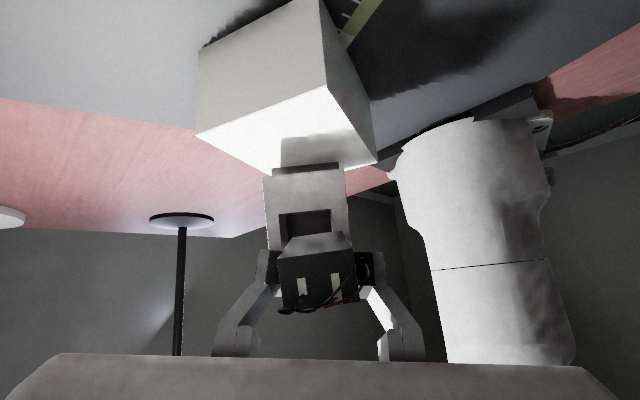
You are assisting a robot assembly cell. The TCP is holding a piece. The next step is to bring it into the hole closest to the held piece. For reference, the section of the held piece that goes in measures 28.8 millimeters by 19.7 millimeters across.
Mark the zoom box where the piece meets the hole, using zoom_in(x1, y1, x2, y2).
zoom_in(240, 180, 370, 310)
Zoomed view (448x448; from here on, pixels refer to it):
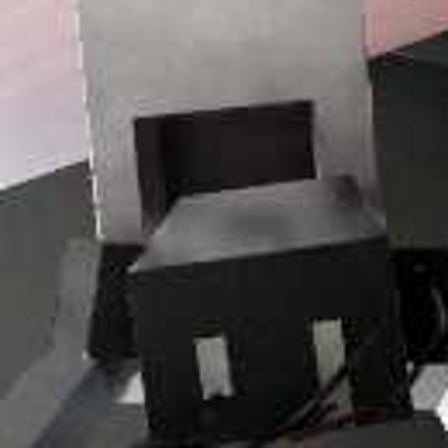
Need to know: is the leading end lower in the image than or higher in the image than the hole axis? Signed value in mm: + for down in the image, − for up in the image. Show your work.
Leading end at (273, 242), hole at (229, 174)
Gap along the axis ≈ 16.9 mm
Pushed straight in, it lands at (274, 225)
Its miss has a component of 51.2 px down in the image
Scale that way ≈ 5.48 px/mm
Offset = 51.2 / 5.48 = 9.3 mm
=> 9.3
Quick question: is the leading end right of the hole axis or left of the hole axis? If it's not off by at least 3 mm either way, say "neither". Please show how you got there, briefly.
Leading end at (273, 242), hole at (229, 174)
Gap along the axis ≈ 16.9 mm
Pushed straight in, it lands at (274, 225)
Its miss has a component of 45.1 px right
Scale that way ≈ 5.48 px/mm
Offset = 45.1 / 5.48 = 8.2 mm
=> right
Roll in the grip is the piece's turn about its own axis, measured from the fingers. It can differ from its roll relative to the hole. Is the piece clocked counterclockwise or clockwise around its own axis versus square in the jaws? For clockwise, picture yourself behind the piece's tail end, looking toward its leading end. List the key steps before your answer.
Across its leading end, its midline runs from (187, 254) to (359, 230)
Square in the fingers, that would run from (186, 240) to (360, 244)
So it's rolled about 9° counterclockwise
=> counterclockwise
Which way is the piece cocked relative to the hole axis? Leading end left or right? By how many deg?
0°
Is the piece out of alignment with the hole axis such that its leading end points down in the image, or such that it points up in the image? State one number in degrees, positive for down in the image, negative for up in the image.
-1
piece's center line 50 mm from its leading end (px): (270, 328)
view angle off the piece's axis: 11°
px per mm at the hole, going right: 5.5
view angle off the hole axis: 7°
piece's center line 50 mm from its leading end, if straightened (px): (269, 320)
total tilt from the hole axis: 1°
